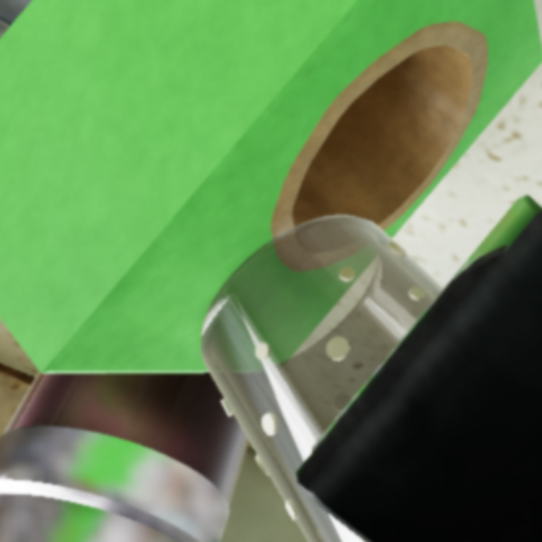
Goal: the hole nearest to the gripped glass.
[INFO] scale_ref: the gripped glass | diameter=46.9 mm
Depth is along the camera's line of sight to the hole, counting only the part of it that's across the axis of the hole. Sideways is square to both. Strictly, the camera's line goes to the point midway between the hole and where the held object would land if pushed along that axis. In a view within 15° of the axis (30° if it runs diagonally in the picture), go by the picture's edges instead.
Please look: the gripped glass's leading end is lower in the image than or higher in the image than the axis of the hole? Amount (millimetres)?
33.2 mm lower

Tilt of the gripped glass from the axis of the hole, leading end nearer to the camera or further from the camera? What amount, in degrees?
10.7° further

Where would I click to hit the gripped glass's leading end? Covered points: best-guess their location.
[297, 296]

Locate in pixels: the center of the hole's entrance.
[388, 155]

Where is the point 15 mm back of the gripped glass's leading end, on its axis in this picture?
[339, 349]

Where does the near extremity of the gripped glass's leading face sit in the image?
[240, 260]

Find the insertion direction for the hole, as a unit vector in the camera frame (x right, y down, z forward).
[-0.71, -0.61, 0.36]

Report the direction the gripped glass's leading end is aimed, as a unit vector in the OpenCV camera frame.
[-0.60, -0.59, 0.53]

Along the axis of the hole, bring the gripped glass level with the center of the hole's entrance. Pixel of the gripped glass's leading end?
[283, 283]

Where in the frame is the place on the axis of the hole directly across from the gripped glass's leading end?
[403, 167]

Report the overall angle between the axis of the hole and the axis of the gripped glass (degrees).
11.4

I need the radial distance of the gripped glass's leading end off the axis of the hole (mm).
33.5
